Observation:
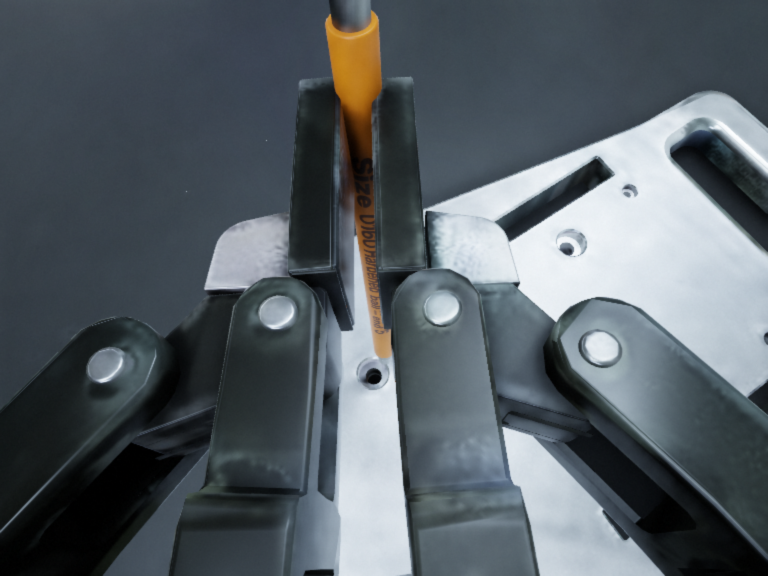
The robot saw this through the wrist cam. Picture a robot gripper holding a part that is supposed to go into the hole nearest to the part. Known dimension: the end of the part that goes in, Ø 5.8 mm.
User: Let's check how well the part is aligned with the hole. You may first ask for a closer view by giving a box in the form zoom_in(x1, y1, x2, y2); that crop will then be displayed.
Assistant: zoom_in(330, 310, 430, 410)
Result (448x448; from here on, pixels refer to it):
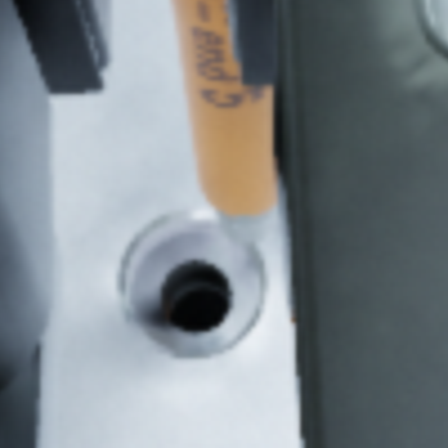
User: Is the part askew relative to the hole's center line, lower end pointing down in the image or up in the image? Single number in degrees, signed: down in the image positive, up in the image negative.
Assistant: 8
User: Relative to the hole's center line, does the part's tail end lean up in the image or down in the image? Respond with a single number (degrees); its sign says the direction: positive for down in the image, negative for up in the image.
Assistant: -8
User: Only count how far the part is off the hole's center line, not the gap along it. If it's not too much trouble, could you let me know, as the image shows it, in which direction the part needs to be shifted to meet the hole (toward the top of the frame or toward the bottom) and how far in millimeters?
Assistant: Toward the bottom of the frame, 4.7 mm
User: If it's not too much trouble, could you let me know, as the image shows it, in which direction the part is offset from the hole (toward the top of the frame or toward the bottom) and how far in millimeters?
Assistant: Toward the top of the frame, 4.7 mm
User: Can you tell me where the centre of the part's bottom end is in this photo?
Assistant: (248,221)
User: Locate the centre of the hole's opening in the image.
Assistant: (192,283)
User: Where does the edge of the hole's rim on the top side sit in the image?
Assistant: (192,215)
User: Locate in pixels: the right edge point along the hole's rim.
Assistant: (261,283)
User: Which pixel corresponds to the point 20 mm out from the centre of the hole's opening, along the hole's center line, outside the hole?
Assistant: (179,236)
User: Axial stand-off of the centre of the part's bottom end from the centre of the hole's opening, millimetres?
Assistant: Hard to tell when looking along the axis: about 0 to 6 mm. A look from the side would settle it.
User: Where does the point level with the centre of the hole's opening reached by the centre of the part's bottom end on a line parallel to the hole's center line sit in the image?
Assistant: (249,229)
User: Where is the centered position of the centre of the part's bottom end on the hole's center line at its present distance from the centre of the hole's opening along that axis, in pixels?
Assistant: (190,276)
